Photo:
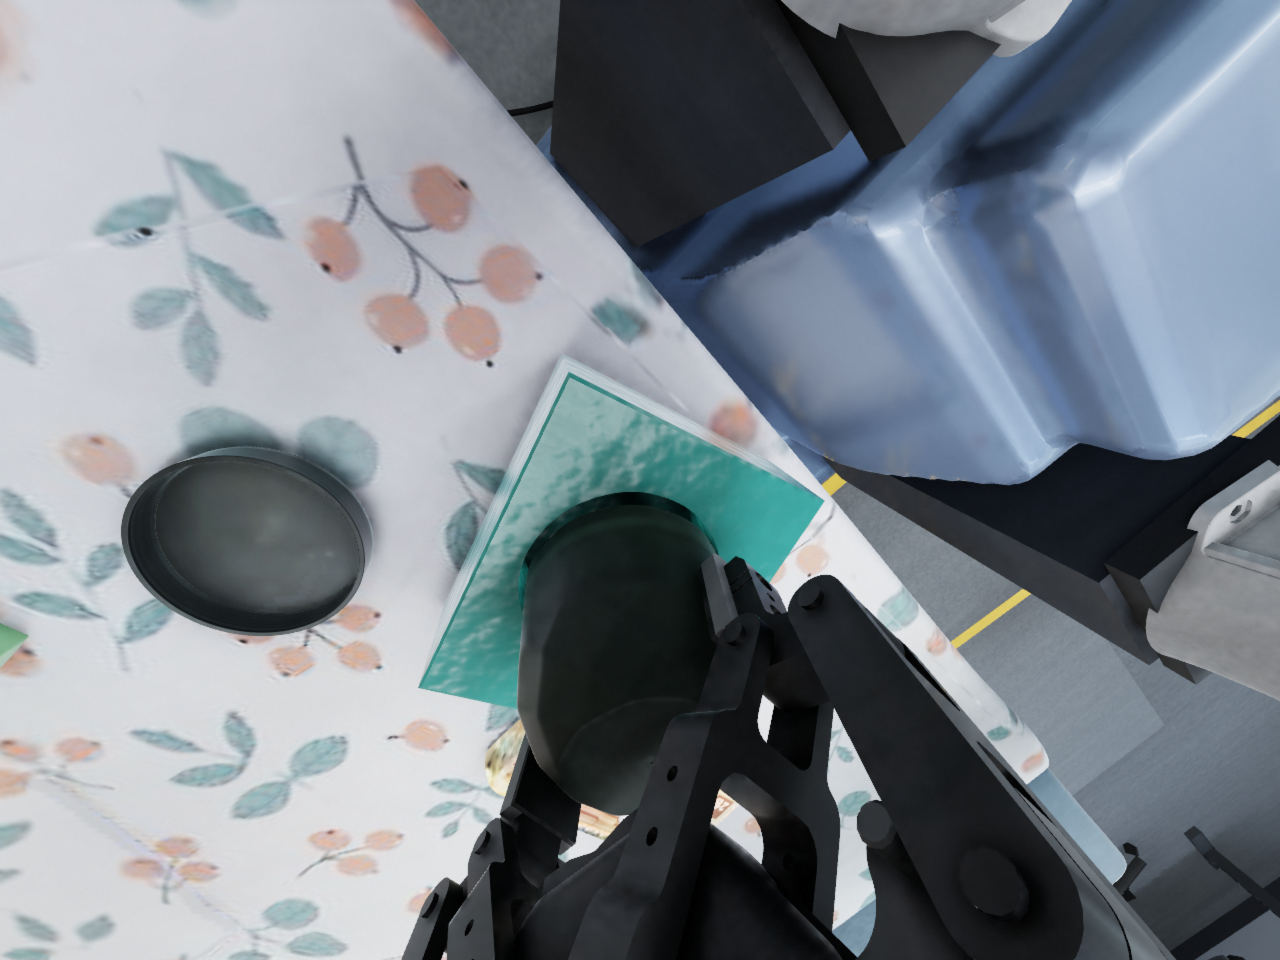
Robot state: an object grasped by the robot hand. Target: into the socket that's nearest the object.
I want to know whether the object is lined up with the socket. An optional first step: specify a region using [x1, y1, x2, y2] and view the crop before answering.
[380, 430, 820, 870]
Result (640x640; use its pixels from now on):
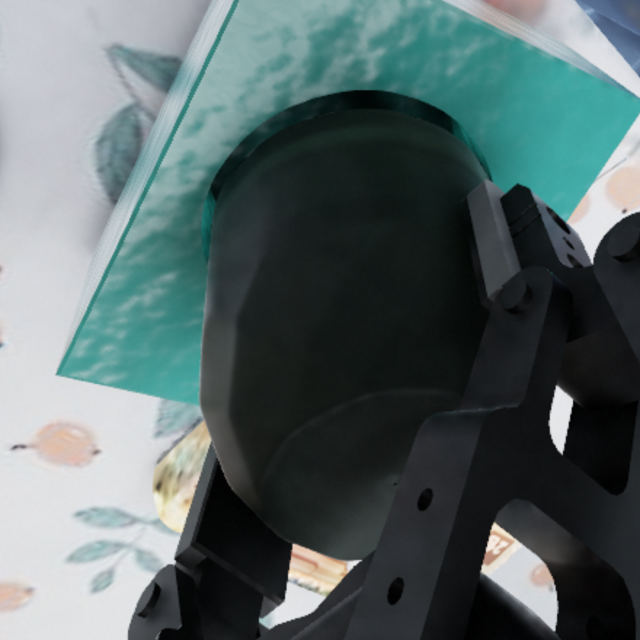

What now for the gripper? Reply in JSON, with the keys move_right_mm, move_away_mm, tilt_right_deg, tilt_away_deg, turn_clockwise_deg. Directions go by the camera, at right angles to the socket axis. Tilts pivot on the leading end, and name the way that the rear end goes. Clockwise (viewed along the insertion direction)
{"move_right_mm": -0.3, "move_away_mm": 0.3, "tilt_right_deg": 5, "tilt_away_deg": -2, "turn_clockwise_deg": 0}

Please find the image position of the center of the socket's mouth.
(354, 226)

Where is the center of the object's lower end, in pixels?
(357, 235)

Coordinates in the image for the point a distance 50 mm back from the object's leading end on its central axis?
(381, 395)

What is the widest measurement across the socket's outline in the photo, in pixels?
298 px

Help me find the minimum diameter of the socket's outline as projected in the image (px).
245 px

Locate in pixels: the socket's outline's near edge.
(316, 96)

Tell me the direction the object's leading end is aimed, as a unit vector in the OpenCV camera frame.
[-0.12, -0.43, 0.90]

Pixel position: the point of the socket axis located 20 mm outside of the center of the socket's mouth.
(367, 273)

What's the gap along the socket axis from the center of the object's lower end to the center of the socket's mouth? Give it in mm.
5 mm

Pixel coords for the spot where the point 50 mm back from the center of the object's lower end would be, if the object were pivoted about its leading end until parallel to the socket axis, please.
(400, 382)

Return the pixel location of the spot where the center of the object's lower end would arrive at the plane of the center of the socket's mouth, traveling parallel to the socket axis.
(354, 225)
